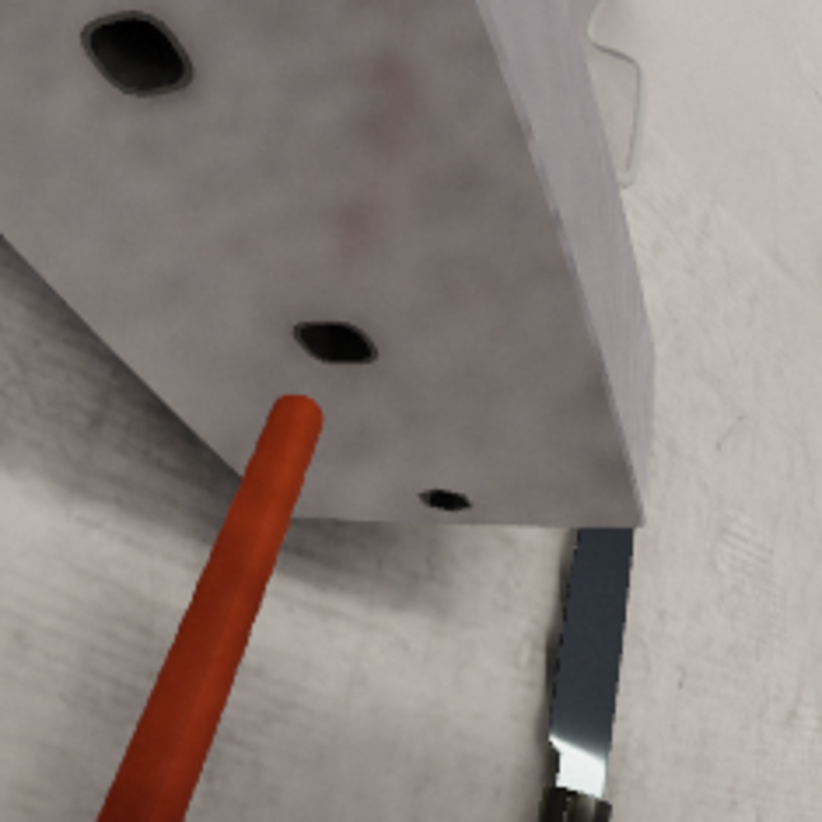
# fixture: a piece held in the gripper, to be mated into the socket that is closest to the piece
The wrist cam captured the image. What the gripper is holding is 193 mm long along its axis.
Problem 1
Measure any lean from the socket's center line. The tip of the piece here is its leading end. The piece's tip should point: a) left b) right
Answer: a
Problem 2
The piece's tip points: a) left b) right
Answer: b
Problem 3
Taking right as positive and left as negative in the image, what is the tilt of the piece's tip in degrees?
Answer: 4.6°
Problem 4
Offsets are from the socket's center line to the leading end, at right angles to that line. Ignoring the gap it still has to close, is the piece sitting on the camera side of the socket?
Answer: Yes
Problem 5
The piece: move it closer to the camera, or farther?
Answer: Farther
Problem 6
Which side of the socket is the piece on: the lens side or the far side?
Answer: the lens side
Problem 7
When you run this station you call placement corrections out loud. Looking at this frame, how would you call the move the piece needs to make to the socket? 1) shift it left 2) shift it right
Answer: 2
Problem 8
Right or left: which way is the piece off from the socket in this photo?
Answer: It's off to the left.
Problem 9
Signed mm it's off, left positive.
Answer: 2 mm
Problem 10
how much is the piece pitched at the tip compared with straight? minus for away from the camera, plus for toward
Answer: -3.6°
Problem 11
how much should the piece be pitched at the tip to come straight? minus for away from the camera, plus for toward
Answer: +3.6°
